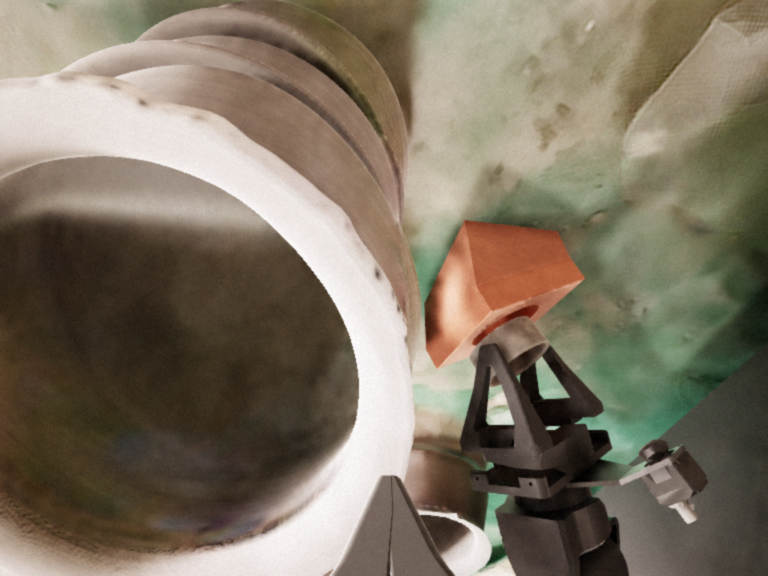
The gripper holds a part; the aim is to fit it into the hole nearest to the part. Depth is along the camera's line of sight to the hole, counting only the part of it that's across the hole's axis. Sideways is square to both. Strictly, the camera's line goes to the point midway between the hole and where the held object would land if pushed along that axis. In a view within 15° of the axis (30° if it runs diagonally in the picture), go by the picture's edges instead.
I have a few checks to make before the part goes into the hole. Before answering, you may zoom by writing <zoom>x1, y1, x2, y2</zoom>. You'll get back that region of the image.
<zoom>430, 260, 580, 410</zoom>
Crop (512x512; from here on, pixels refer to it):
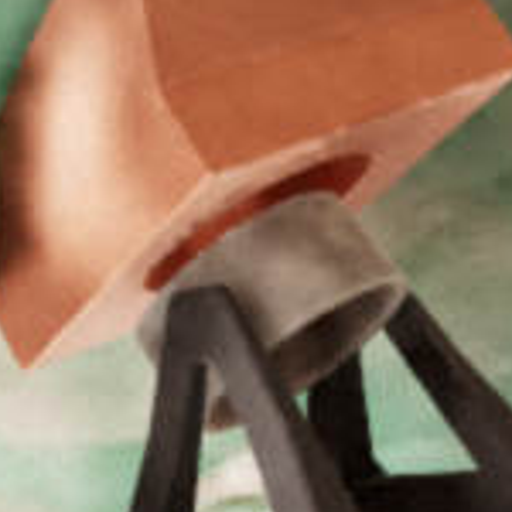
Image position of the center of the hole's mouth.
(257, 225)
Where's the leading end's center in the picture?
(235, 270)
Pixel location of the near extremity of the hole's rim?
(243, 200)
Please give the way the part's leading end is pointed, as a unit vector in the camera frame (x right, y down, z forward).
[-0.49, -0.73, 0.48]
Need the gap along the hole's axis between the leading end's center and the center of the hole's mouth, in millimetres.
8.8
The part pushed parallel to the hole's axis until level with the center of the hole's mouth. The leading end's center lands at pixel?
(215, 238)
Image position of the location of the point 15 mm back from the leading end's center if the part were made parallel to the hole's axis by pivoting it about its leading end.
(270, 326)
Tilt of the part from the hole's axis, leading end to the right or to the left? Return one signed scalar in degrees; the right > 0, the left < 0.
-6
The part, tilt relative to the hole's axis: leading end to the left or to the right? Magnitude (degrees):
6° left
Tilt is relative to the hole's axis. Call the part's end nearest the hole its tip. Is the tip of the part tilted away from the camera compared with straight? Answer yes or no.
yes
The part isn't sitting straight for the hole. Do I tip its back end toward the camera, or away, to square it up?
Away
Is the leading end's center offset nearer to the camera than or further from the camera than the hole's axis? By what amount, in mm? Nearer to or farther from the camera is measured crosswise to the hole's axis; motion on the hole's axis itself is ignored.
Can't tell exactly from this view: somewhere between 25.0 mm nearer and 8.0 mm nearer. I'd look again from closer, or from another side.
